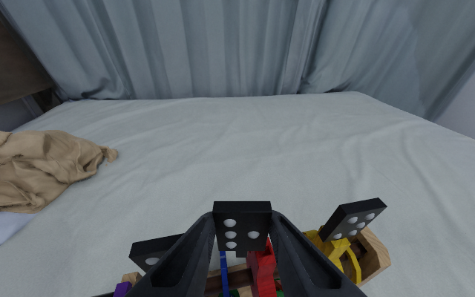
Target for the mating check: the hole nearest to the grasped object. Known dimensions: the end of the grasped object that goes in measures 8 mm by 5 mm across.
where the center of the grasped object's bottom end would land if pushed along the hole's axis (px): (241, 257)
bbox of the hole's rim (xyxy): [256, 244, 272, 257]
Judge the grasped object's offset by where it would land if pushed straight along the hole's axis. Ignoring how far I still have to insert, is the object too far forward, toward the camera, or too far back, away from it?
It's too far forward.
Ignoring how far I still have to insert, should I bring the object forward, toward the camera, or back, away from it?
I should bring it back.
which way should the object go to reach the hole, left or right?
right
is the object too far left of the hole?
yes
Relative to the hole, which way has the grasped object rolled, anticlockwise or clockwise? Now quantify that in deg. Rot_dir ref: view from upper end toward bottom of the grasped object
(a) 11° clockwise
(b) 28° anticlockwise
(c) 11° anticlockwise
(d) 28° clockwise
a
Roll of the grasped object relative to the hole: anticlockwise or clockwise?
clockwise
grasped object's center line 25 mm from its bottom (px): (241, 237)
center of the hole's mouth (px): (264, 250)
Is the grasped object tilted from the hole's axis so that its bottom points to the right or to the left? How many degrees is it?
right, 1°
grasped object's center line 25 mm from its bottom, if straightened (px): (242, 238)
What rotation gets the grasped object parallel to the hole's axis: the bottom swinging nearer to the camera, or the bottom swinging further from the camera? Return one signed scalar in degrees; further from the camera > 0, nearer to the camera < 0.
0
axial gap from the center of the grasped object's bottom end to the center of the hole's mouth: 3 mm
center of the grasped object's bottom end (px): (241, 255)
